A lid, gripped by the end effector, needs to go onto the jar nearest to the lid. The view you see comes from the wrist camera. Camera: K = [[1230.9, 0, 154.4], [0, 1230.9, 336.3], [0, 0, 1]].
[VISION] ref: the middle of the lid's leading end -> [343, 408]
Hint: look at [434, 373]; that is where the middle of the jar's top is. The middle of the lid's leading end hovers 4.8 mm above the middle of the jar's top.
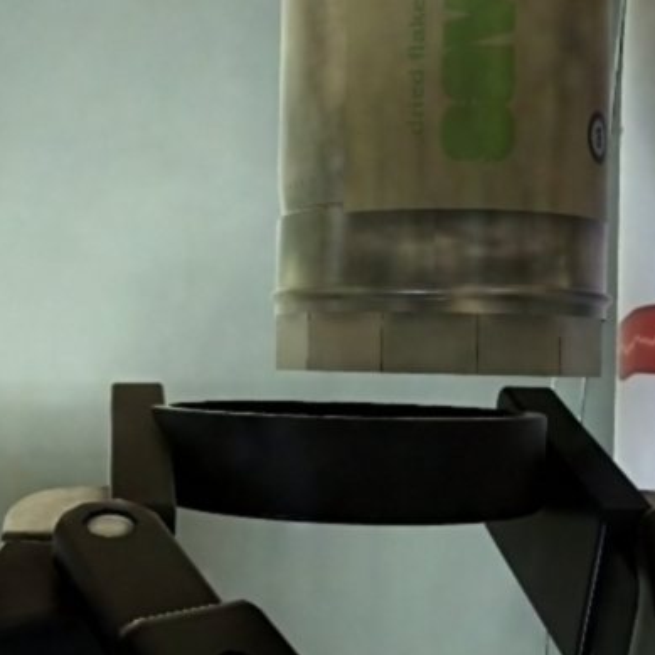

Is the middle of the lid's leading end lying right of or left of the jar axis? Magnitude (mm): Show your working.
Leading end at [343, 408], jar at [434, 373]
Gap along the axis ≈ 4.8 mm
Pushed straight on, it lands at [344, 371]
Its miss has a component of 90.5 px left
Scale that way ≈ 7.56 px/mm
Offset = 90.5 / 7.56 = 12.0 mm
Answer: left, 12.0 mm
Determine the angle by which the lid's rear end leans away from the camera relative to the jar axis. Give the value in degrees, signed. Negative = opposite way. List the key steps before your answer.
Leading end at [343, 408]
10 mm back along its center line: [342, 485]
If it were straight, that would be at [341, 485]
The difference has a component of 0.0 px farther from the camera
At about 0.8 px/mm, that's 0.0 / 0.8 = 0.0 mm
Its rear end leans asin(0.0 / 10) = 0° that way
Answer: 0
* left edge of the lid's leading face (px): [153, 403]
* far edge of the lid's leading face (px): [349, 401]
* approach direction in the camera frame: [0.02, -1.00, 0.02]
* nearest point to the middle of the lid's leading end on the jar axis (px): [434, 407]
